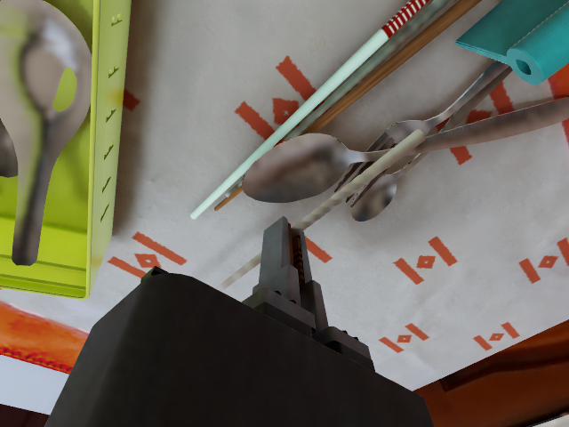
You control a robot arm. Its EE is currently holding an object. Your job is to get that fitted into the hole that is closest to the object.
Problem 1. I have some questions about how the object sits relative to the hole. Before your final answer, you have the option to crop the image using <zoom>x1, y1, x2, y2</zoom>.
<zoom>319, 0, 569, 250</zoom>
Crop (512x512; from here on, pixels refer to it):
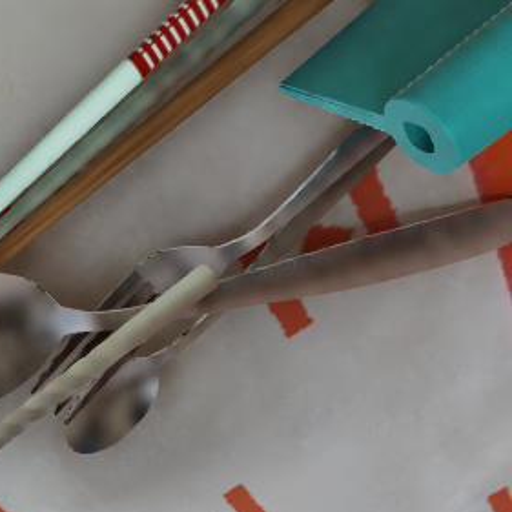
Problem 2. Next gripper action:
Shift the object 3.9 mm toward the bottom of the picture and 2.6 mm nearer to the camera. Then guide it straight in.
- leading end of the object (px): (212, 273)
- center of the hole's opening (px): (418, 137)
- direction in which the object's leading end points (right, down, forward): [0.72, -0.58, -0.37]
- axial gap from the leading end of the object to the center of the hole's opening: 42.2 mm
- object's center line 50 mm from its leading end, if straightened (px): (36, 410)
